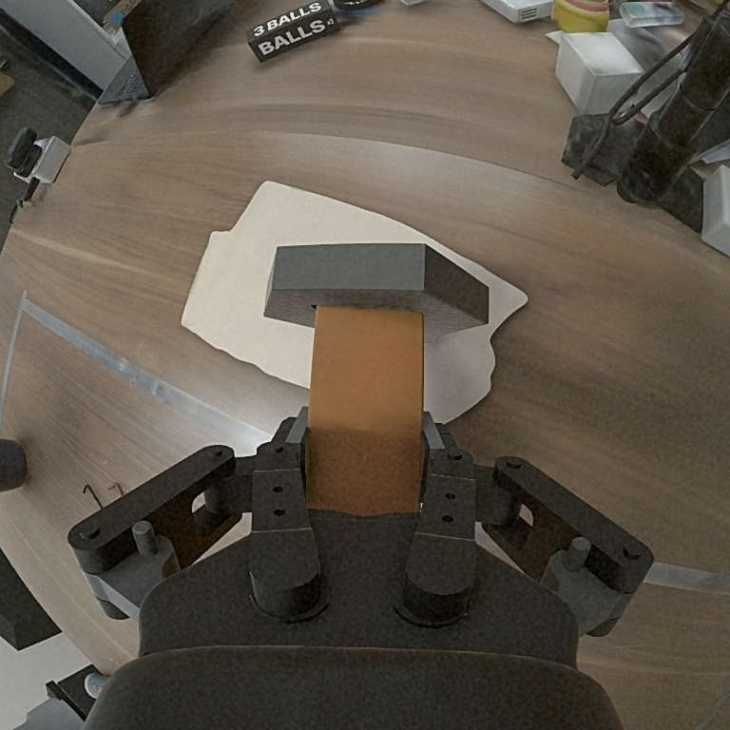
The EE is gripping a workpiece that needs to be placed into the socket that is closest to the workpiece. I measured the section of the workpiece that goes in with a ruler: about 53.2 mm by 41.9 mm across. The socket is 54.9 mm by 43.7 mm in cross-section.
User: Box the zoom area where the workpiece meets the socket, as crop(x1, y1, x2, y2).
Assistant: crop(170, 230, 510, 570)
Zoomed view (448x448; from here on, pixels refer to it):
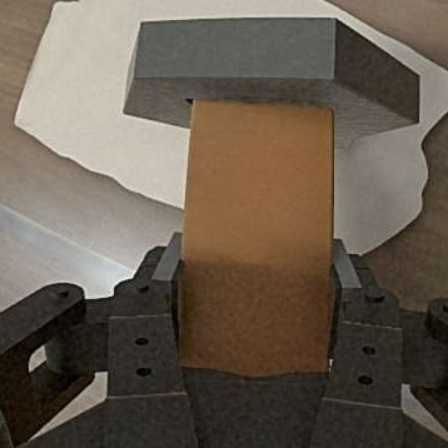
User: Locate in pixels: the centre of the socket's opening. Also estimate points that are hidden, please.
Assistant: (262, 117)
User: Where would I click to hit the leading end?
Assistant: (261, 130)
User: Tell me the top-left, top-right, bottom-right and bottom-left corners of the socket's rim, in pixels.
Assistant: (183, 98), (313, 101), (324, 132), (225, 129)
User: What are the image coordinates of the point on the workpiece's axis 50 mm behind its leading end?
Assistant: (251, 278)
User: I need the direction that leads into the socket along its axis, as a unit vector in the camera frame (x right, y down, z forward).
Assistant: [0.07, -0.99, 0.08]
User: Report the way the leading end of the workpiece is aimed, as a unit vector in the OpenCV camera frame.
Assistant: [0.07, -0.97, 0.24]
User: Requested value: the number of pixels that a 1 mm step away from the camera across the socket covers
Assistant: 0.5
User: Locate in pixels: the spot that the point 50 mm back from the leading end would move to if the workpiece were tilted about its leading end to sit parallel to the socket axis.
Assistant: (251, 277)
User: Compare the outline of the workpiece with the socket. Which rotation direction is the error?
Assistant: Clockwise
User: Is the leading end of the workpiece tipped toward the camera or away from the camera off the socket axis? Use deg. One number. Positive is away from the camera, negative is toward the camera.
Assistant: 9
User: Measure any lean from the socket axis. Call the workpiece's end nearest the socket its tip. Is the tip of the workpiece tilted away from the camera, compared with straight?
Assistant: Yes
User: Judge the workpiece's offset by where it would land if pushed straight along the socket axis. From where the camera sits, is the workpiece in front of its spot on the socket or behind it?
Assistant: in front
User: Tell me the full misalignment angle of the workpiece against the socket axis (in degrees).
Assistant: 9 degrees
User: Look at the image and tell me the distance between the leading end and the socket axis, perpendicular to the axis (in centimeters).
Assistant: 1.69 cm
